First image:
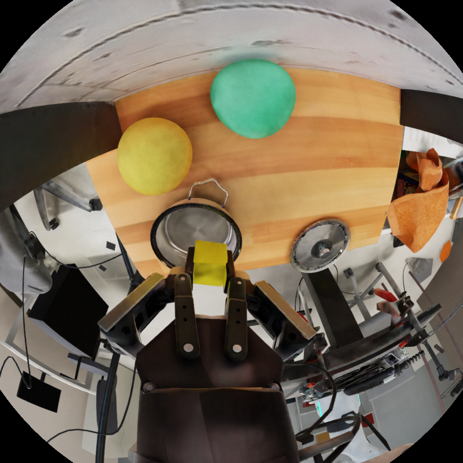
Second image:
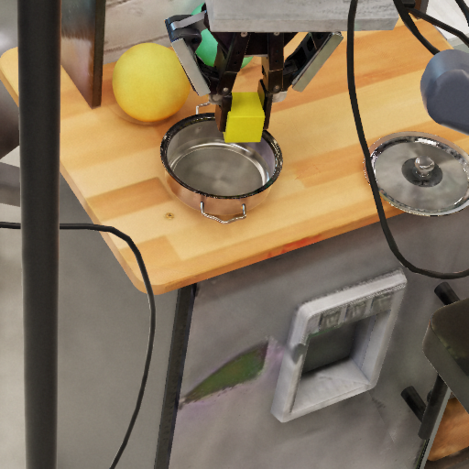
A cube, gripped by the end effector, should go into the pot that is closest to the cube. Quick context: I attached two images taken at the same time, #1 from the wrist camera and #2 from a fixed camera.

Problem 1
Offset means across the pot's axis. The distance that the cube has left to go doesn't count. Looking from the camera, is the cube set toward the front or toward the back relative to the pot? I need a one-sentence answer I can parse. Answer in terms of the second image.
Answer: It is set toward the back.
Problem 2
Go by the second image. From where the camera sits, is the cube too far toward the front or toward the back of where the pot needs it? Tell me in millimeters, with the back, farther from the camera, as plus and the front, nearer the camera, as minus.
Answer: +12 mm
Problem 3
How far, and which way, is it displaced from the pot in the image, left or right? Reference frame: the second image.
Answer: 12 mm right
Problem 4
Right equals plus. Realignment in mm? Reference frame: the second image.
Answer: -12 mm
